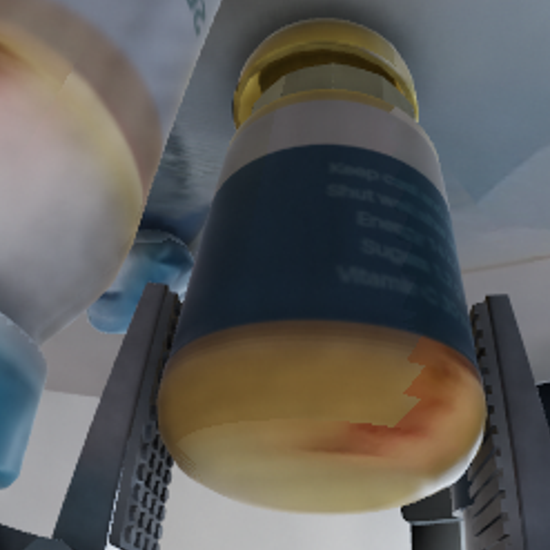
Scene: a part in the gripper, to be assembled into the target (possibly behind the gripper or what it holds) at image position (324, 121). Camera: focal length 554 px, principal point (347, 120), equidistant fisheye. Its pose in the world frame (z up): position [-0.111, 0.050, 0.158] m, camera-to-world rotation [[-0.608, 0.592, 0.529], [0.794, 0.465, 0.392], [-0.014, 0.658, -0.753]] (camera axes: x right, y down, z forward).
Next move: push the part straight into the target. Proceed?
No. Swing the part's back end 7.3° to the far side, pivoting on its leading end. Shift the part 3 mm left. Then guide it straight in.

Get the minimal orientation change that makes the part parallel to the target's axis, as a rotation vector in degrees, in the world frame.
[-4, 6, 0]

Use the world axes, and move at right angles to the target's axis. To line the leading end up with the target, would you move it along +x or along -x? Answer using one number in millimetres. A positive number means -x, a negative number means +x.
-2

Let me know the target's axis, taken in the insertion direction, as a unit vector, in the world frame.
[0.00, 0.00, -1.00]
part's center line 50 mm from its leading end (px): (327, 257)
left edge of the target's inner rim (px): (238, 116)
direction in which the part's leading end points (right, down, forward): [0.01, -0.56, 0.83]
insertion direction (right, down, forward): [0.01, -0.66, 0.75]
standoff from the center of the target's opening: 8 mm
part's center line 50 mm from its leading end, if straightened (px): (326, 272)
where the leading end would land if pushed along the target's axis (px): (333, 121)
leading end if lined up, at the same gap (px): (323, 137)
